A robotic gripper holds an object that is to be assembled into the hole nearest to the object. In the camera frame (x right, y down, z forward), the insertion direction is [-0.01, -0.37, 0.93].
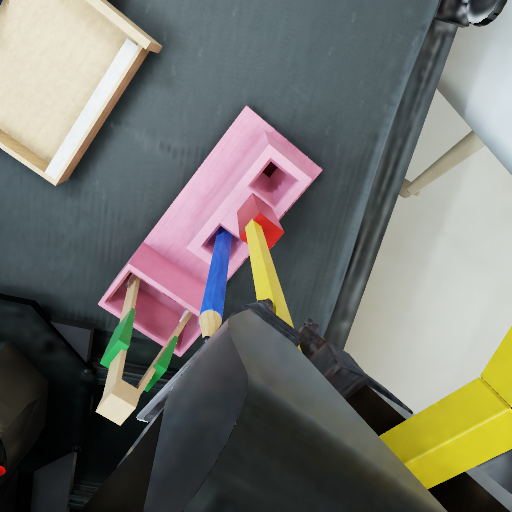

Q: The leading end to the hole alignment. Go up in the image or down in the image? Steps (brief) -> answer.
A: Leading end at (254, 209), hole at (272, 184)
Gap along the axis ≈ 12.9 mm
Pushed straight in, it lands at (254, 204)
Its miss has a component of 20.2 px down in the image
Scale that way ≈ 1.6 px/mm
Offset = 20.2 / 1.6 = 12.6 mm
So: up
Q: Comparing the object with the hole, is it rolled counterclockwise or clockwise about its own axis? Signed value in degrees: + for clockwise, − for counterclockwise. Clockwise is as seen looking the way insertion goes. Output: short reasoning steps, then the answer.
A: Across its leading end, its midline runs from (246, 219) to (262, 200)
Matched to the hole, that would run from (246, 219) to (262, 200)
So it's rolled about 0°
So: 0
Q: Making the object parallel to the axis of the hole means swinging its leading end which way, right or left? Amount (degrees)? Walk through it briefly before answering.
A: Leading end at (254, 209)
50 mm back along its center line: (260, 229)
If it were straight, that would be at (255, 237)
The difference has a component of 5.1 px right
At about 2.07 px/mm, that's 5.1 / 2.07 = 2.5 mm
Its tail end leans asin(2.5 / 50) = 3° that way, so its leading end points left
So: 3° right
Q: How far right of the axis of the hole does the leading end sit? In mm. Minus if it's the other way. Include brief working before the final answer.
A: Leading end at (254, 209), hole at (272, 184)
Gap along the axis ≈ 12.9 mm
Pushed straight in, it lands at (254, 204)
Its miss has a component of 18.7 px left
Scale that way ≈ 1.63 px/mm
Offset = 18.7 / 1.63 = 11.5 mm
So: -11.5
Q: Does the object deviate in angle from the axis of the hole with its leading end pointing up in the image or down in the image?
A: down
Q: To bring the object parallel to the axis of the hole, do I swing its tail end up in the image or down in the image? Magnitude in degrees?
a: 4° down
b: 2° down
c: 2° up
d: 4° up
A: a
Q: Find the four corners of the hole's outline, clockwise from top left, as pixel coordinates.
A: (270, 158), (298, 181), (275, 208), (247, 186)
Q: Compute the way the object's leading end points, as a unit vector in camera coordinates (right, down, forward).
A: [-0.06, -0.29, 0.95]
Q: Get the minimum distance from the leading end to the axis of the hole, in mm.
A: 17.0
